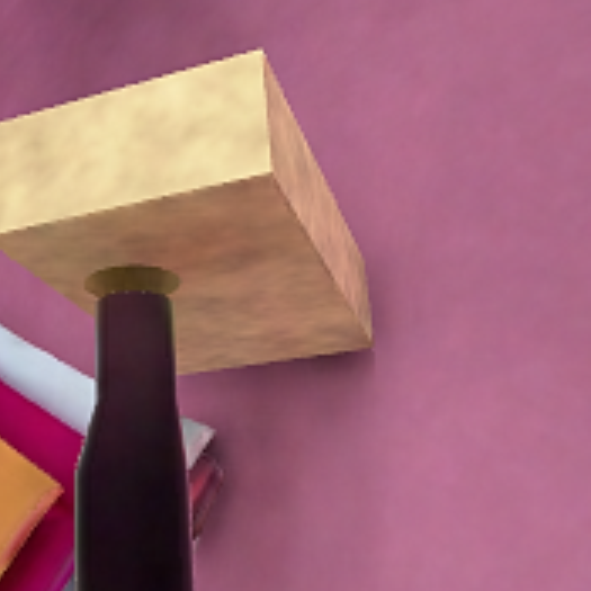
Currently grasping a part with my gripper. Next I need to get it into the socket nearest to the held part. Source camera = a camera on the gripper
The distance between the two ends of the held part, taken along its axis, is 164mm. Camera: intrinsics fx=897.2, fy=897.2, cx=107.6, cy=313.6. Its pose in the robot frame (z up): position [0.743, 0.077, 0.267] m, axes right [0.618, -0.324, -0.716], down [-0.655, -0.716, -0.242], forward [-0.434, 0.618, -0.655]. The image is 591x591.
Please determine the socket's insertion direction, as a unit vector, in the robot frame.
[0.45, 0.89, 0.00]
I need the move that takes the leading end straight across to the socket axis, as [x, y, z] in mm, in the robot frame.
[-10.6, 5.4, -11.9]
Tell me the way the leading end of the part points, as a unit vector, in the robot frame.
[0.47, 0.88, -0.01]
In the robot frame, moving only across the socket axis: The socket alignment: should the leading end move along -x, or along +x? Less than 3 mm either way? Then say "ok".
-x
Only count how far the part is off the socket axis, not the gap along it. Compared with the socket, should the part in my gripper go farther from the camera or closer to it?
It should go farther from the camera.
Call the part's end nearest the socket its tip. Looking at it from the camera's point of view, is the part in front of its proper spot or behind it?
front
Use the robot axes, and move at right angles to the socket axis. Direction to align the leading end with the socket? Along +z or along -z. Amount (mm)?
12 mm -z
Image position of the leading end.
[134, 302]
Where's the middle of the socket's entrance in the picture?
[132, 284]
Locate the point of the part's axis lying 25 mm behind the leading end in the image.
[134, 410]
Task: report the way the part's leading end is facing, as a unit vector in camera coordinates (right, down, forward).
[0.01, -0.94, 0.35]
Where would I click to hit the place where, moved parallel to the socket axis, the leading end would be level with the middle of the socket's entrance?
[133, 255]
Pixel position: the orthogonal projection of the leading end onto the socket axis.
[133, 327]
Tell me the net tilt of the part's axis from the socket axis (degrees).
1.2
